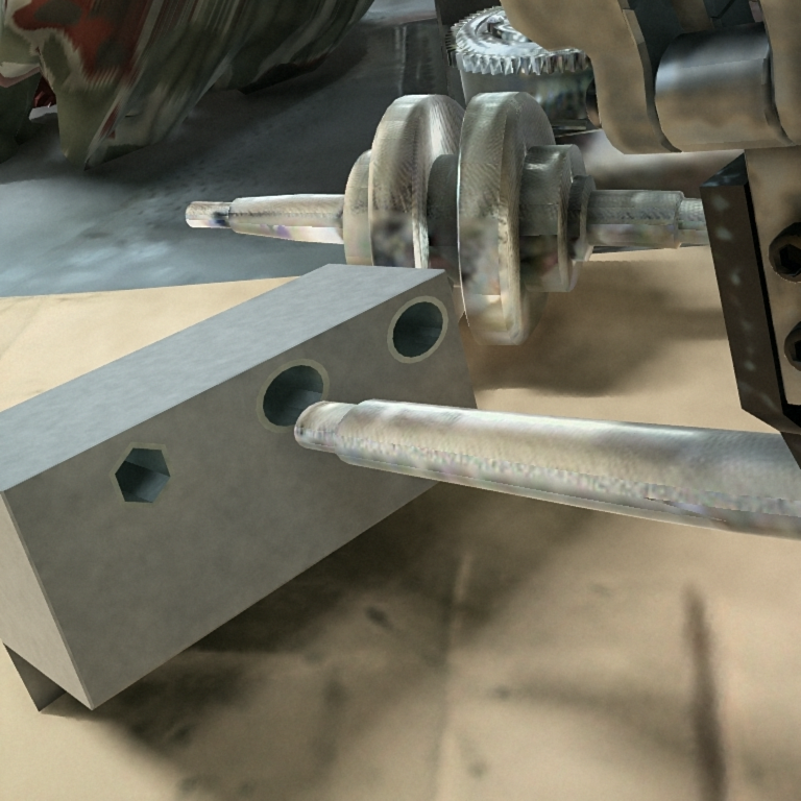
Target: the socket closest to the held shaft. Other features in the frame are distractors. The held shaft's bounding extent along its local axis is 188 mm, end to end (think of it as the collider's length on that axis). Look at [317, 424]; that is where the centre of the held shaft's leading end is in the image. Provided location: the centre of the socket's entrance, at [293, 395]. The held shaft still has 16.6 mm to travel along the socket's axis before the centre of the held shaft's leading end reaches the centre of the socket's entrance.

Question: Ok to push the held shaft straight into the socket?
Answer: No. Swing the held shaft's back end 3.4 degrees toward the bottom of the picture, pivoting on its leading end. Shift the held shaft 5 mm toward the top of the picture and 5 mm further from the camera. Then guide it straight in.
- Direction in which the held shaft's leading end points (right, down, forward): [-0.65, -0.06, 0.76]
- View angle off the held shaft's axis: 36.5 degrees
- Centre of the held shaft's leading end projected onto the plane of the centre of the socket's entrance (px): [272, 413]
